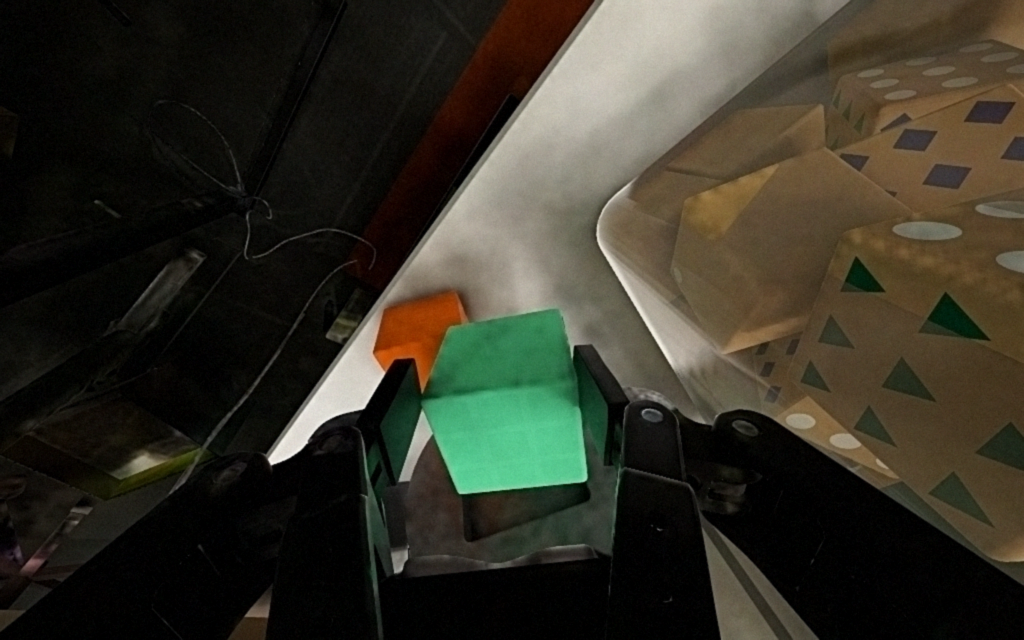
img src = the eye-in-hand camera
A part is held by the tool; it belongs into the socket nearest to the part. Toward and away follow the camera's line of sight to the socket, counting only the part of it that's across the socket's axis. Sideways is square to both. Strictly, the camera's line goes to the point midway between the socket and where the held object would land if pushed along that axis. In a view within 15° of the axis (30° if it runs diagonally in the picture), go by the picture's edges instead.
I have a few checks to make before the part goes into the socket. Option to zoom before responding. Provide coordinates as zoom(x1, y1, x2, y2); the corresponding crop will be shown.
zoom(390, 270, 690, 570)
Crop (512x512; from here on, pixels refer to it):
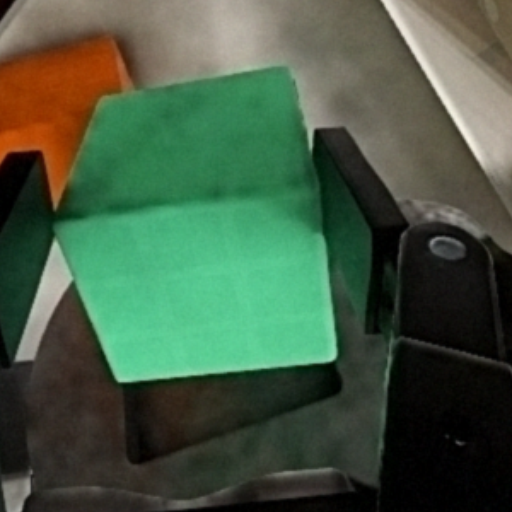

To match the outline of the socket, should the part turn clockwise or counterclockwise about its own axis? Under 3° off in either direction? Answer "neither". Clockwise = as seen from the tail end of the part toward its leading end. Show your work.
Across its leading end, its midline runs from [131, 300] to [320, 277]
Matched to the socket, that would run from [130, 317] to [315, 262]
So it's rolled about 12° clockwise
So: counterclockwise

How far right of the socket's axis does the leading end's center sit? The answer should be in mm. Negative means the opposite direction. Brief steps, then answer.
Leading end at [223, 289], socket at [215, 331]
Gap along the axis ≈ 17.7 mm
Pushed straight in, it lands at [237, 320]
Its miss has a component of 24.8 px right
Scale that way ≈ 3.14 px/mm
Offset = 24.8 / 3.14 = 7.9 mm
So: 7.9

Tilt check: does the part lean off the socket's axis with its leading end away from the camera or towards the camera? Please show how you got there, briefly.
If it were straight, the part would be seen about 36° from end-on
It's seen about 40° from end-on
Its tail end leans 40 - 36 = 4° away from the camera, so its leading end points towards the camera
So: towards

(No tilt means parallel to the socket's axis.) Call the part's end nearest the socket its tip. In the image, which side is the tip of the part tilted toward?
Left

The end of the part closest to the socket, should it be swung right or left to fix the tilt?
It should be swung right.
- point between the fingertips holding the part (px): [181, 166]
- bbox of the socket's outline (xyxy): [117, 229, 347, 469]
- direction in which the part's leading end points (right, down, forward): [0.21, 0.85, 0.48]
